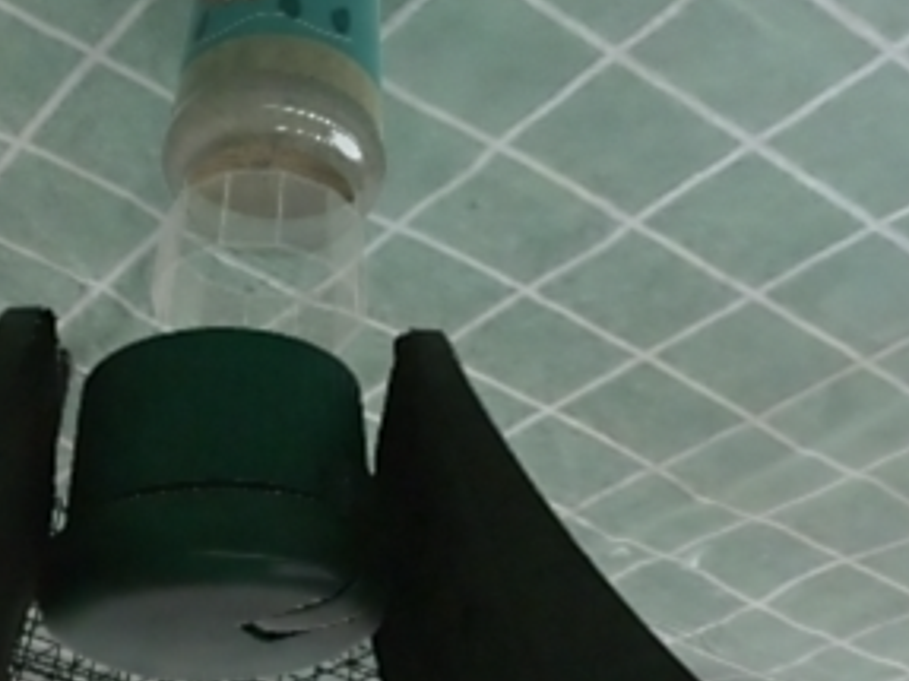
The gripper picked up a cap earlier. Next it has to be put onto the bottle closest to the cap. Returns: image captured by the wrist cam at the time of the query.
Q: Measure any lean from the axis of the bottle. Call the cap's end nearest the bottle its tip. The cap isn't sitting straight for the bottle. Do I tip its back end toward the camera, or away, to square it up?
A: Toward
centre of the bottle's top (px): (259, 310)
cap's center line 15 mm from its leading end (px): (219, 534)
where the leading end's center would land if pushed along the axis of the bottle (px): (238, 235)
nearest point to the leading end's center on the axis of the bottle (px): (246, 473)
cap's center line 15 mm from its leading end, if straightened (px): (208, 529)
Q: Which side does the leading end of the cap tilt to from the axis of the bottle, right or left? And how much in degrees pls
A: left, 5 degrees
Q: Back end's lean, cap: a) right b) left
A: a
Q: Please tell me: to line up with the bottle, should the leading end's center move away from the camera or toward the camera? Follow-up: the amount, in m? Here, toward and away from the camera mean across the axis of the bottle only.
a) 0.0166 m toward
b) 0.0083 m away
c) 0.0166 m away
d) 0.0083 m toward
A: c
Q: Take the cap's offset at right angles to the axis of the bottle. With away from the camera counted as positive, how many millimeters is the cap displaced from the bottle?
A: -16.6 mm
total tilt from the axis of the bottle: 6 degrees
